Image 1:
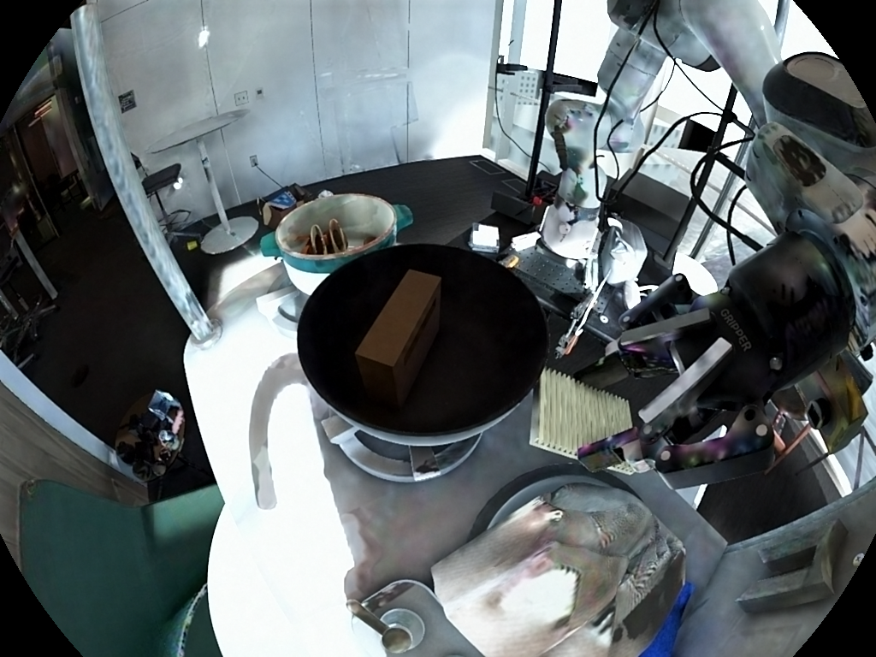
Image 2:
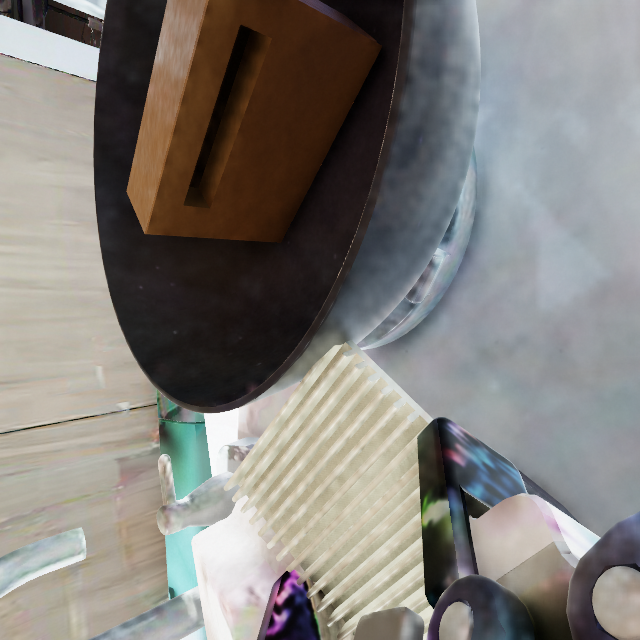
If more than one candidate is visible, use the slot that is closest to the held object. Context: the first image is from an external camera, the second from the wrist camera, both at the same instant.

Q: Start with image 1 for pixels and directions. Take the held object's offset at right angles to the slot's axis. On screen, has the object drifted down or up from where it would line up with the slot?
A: Down
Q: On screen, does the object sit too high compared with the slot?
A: No
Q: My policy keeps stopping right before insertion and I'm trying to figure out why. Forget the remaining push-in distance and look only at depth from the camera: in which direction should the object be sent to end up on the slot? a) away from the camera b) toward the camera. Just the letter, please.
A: a
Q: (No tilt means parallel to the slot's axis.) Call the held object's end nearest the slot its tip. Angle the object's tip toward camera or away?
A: away
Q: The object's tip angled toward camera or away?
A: toward
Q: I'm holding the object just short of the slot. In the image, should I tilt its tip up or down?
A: Down
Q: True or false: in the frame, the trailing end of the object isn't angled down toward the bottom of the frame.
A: False
